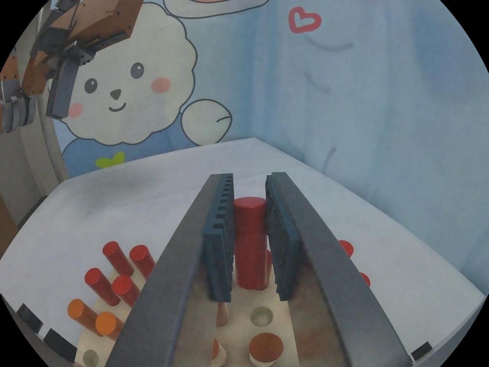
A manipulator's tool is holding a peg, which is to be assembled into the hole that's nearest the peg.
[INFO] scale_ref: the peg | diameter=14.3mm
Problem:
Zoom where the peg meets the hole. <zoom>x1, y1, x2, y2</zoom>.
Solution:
<zoom>170, 160, 360, 350</zoom>
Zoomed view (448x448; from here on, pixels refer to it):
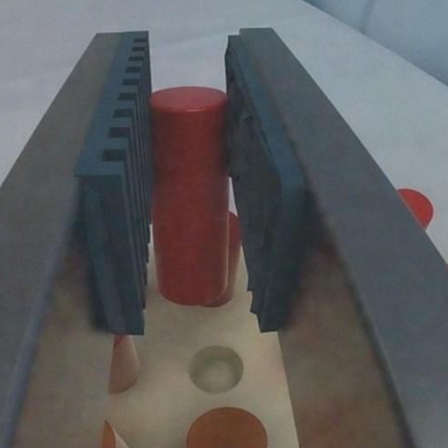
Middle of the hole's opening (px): [215, 368]
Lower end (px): [191, 283]
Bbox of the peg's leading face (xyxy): [156, 263, 227, 307]
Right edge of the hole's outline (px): [243, 368]
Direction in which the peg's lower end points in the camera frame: [0.03, 0.98, 0.19]
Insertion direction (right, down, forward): [0.04, 0.88, 0.48]
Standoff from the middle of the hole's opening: 34 mm
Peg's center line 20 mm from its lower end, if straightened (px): [190, 224]
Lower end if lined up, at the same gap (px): [221, 310]
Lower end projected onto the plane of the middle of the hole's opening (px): [193, 347]
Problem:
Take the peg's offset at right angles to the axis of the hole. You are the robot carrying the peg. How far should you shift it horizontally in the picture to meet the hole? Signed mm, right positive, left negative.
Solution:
+6 mm
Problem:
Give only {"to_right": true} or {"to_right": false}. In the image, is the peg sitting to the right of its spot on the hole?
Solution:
{"to_right": false}
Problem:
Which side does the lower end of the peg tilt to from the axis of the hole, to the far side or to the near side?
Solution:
Near side
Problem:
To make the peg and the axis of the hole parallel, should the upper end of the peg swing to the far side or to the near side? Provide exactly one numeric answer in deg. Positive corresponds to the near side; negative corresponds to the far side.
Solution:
+18
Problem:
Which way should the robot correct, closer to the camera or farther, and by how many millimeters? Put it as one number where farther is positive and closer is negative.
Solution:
-6 mm
